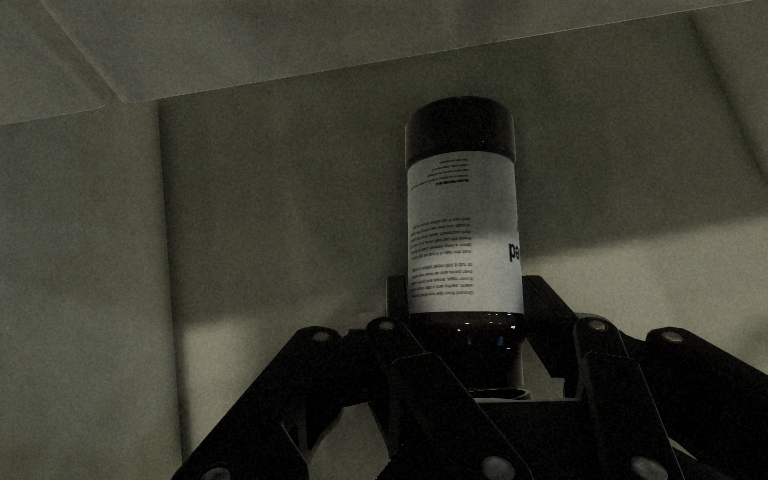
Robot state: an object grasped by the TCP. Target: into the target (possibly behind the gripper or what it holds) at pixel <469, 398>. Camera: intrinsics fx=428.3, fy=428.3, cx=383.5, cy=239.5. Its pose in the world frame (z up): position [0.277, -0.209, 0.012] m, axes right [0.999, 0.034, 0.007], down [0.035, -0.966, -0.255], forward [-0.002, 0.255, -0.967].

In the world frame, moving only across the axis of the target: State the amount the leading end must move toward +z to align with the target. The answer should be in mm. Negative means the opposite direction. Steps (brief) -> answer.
Move to the right ≈ -0.4 mm, along [0.97, 0.17, 0.18]
Move further from the camera ≈ 2.2 mm, along [0.18, 0.03, -0.98]
z: -0.4 × 0.18 + 2.2 × -0.98 = -2.2 mm
Answer: -2.2
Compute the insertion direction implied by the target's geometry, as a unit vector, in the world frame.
[0.17, -0.99, 0.00]
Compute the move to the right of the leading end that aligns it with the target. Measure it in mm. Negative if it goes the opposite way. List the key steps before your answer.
Leading end at (467, 382), target at (469, 398)
Gap along the axis ≈ 5.7 mm
Pushed straight in, it lands at (470, 398)
Its miss has a component of 1.1 px to the right
Scale that way ≈ 2.76 px/mm
Offset = 1.1 / 2.76 = 0.4 mm
Answer: -0.4
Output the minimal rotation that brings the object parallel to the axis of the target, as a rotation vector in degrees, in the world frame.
[-1, 0, 8]
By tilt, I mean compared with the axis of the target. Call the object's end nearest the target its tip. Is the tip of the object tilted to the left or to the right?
The tip is tilted to the left.
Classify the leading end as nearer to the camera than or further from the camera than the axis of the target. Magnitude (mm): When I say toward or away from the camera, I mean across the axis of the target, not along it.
Unclear from this view: somewhere between 6.0 mm nearer and 6.0 mm further. A closer look or another angle would help.
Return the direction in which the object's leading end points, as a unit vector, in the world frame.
[0.03, -1.00, -0.02]
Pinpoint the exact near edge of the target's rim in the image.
(470, 406)
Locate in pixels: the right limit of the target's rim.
(525, 391)
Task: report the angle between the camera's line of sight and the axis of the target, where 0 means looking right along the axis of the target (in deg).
83°
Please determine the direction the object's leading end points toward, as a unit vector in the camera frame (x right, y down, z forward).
[-0.01, 0.97, -0.23]
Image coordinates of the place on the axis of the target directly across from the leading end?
(466, 382)
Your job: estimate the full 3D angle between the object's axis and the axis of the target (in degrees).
8°
